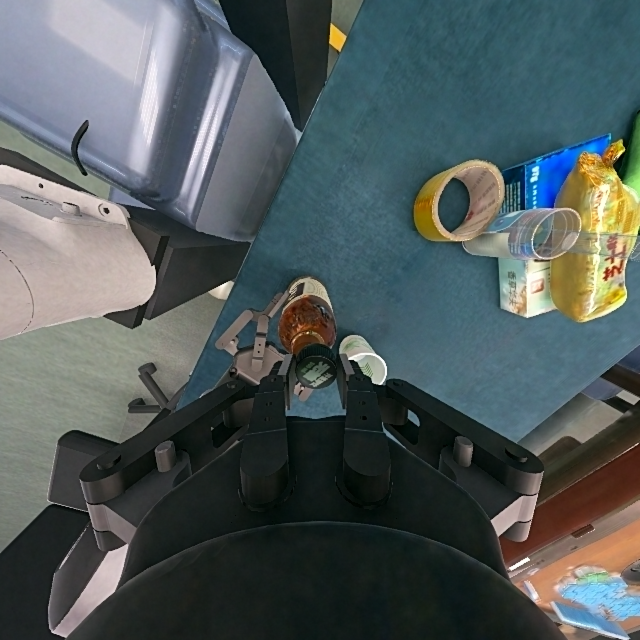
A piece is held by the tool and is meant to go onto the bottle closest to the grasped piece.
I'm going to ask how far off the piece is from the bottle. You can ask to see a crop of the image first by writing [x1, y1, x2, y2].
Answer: [260, 300, 360, 400]
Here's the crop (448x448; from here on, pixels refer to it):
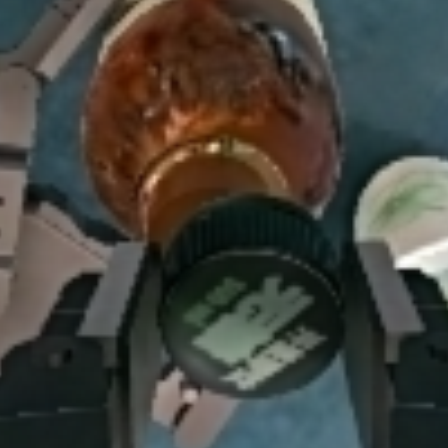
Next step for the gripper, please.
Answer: Swing the piece's rear end 2.2 degrees toward the camera, pivoting on its leading end. Shift the piece 7.4 mm left and 5.0 mm away from the camera. Then push it straight on.
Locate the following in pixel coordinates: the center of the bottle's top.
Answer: (211, 247)
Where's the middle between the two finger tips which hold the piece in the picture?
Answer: (251, 312)
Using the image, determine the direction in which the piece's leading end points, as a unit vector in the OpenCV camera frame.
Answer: [-0.02, -0.40, 0.92]
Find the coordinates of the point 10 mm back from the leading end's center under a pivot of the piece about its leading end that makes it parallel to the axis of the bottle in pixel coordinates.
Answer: (251, 302)
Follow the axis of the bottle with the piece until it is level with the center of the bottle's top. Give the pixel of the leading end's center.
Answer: (250, 225)
